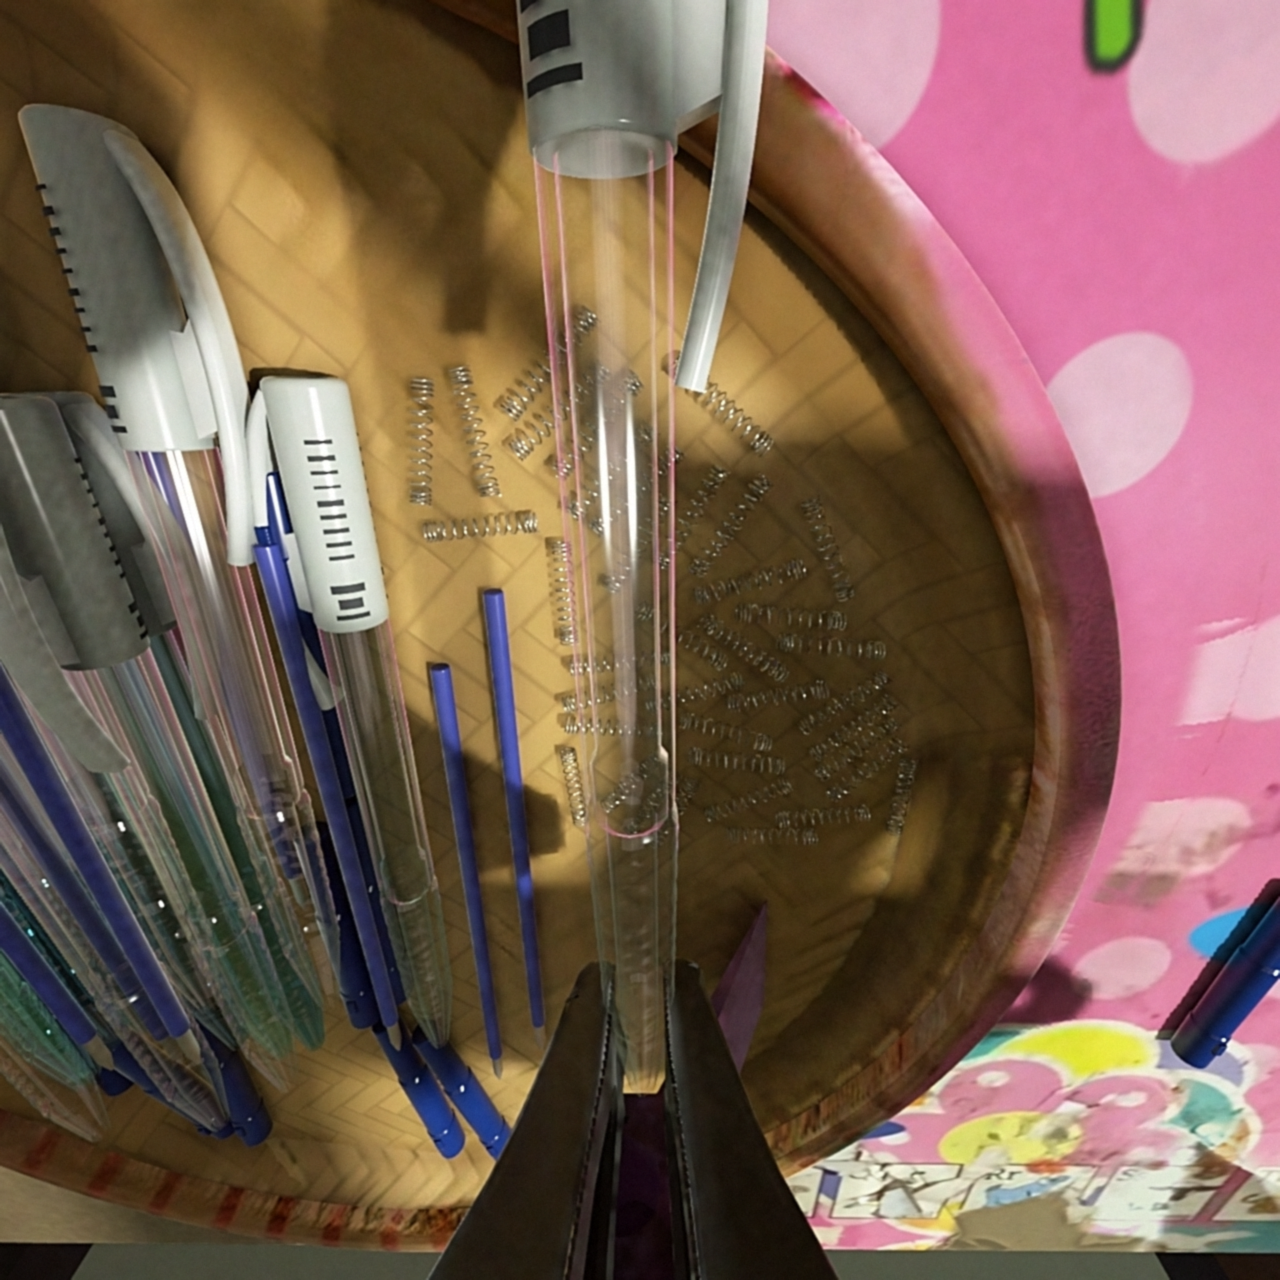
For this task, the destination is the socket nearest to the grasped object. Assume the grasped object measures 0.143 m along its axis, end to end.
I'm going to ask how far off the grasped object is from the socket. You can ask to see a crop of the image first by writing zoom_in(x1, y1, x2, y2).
zoom_in(390, 810, 860, 1280)
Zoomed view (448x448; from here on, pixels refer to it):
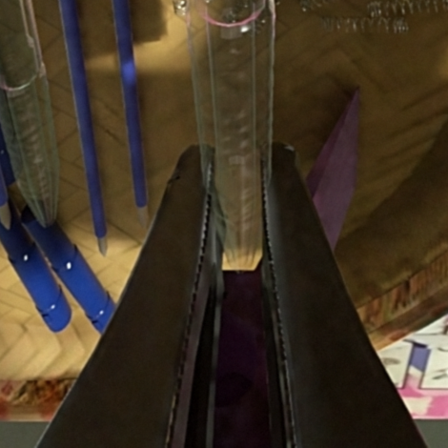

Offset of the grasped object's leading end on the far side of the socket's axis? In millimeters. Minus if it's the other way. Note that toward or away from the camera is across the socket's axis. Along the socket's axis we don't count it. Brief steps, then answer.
Leading end at (240, 259), socket at (221, 356)
Gap along the axis ≈ 7.0 mm
Pushed straight in, it lands at (243, 283)
Its miss has a component of 64.7 px farther from the camera
Scale that way ≈ 7.87 px/mm
Offset = 64.7 / 7.87 = 8.2 mm
Answer: 8.2

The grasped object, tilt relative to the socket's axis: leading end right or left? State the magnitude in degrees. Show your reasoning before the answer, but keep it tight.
Leading end at (240, 259)
30 mm back along its center line: (236, 125)
If it were straight, that would be at (224, 130)
The difference has a component of 13.3 px right
At about 7.6 px/mm, that's 13.3 / 7.6 = 1.8 mm
Its rear end leans asin(1.8 / 30) = 3° that way, so its leading end points left
Answer: Left, 3 deg

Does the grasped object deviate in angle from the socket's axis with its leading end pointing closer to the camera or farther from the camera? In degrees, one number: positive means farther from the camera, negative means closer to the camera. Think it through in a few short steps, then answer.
Leading end at (240, 259)
30 mm back along its center line: (236, 125)
If it were straight, that would be at (224, 130)
The difference has a component of 3.1 px farther from the camera
At about 6.84 px/mm, that's 3.1 / 6.84 = 0.5 mm
Its rear end leans asin(0.5 / 30) = 1° that way, so its leading end points closer to the camera
Answer: -1
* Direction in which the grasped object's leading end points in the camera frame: [0.02, 0.91, 0.41]
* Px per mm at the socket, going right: 7.0
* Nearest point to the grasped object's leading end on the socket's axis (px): (217, 332)
